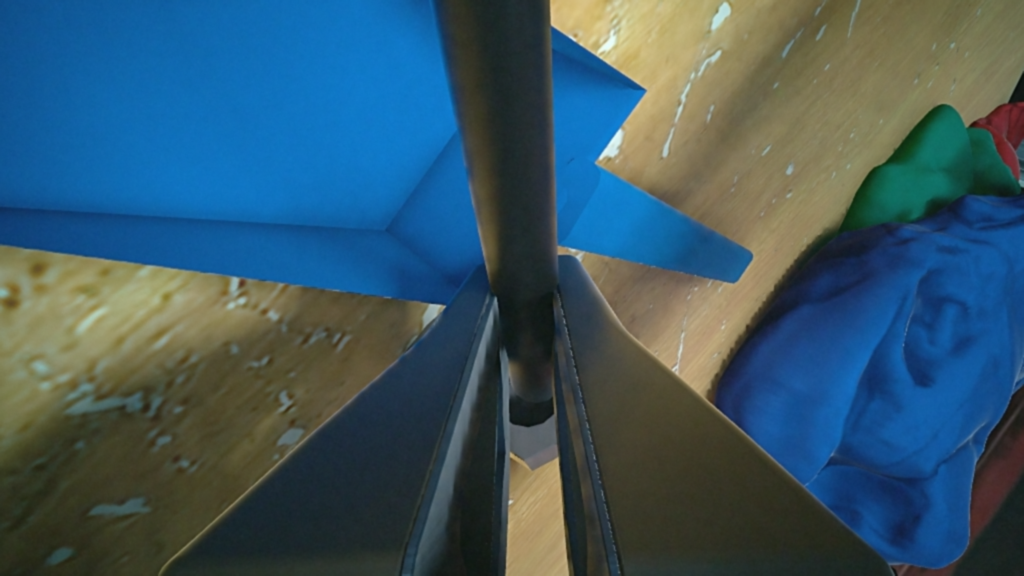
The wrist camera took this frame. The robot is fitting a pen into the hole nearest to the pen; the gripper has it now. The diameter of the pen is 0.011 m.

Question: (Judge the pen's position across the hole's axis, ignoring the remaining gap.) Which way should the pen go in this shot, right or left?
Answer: It should go left.

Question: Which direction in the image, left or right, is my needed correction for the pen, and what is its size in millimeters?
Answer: Left, 2 mm

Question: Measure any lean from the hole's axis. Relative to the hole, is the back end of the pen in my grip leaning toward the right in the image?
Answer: Yes

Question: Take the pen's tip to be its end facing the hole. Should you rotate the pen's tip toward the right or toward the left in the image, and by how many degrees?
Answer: Toward the right, 2°

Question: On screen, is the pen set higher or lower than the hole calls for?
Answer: higher

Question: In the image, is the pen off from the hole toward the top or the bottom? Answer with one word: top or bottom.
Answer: top

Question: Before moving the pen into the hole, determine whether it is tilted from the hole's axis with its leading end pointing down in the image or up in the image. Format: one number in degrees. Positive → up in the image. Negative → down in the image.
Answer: -8

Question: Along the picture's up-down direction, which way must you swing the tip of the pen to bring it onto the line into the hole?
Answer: Upward

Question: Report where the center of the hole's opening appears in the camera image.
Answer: (527, 392)

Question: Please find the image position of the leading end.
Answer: (536, 380)

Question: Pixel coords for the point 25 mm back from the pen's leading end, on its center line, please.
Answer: (530, 328)

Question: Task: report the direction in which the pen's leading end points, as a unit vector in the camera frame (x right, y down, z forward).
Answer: [0.08, 0.50, 0.86]

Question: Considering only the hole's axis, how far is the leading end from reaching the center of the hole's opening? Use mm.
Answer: Can't tell exactly when looking along the axis: probably 0 to 12 mm. A look from the side would help.

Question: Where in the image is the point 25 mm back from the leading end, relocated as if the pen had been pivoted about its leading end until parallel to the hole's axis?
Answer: (524, 346)

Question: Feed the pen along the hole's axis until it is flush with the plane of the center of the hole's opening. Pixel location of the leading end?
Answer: (537, 382)

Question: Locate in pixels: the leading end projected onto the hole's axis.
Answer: (526, 390)
